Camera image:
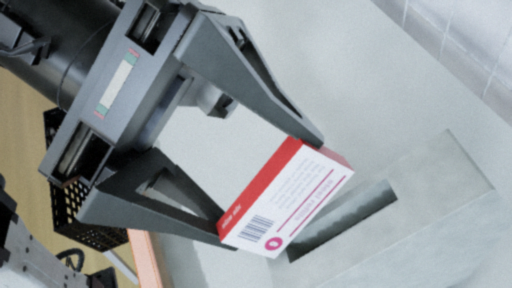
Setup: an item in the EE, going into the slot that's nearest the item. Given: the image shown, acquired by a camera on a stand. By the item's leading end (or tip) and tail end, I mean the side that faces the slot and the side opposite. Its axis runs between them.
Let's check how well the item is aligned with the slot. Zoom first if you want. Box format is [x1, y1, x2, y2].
[220, 58, 450, 288]
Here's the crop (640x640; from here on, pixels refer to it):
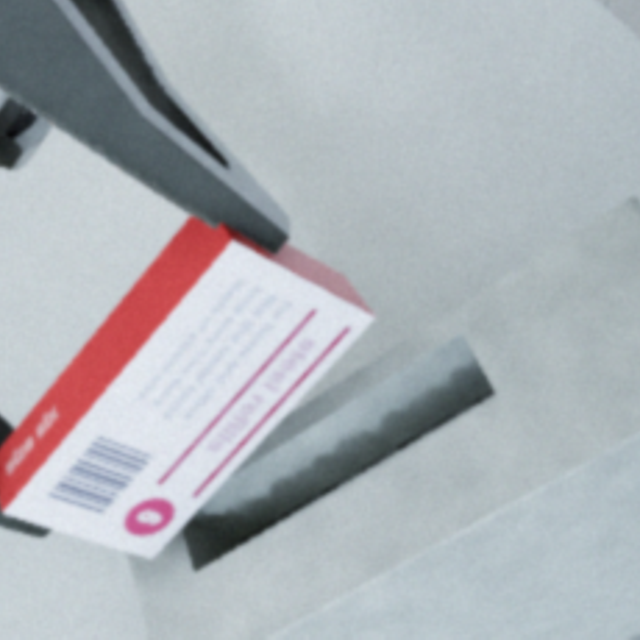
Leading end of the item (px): (246, 421)
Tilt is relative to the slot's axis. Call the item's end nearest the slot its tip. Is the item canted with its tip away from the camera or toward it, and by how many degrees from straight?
Tip toward the camera, 7.0°
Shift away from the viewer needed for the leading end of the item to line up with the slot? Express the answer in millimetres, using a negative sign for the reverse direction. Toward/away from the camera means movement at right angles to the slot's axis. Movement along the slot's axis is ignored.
-14
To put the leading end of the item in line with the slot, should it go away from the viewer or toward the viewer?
Toward
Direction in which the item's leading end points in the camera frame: [0.76, 0.37, 0.53]
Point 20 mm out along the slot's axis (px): (263, 420)
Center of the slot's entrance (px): (323, 457)
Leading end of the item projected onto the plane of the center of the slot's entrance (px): (267, 433)
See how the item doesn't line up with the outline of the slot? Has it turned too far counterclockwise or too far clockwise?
counterclockwise
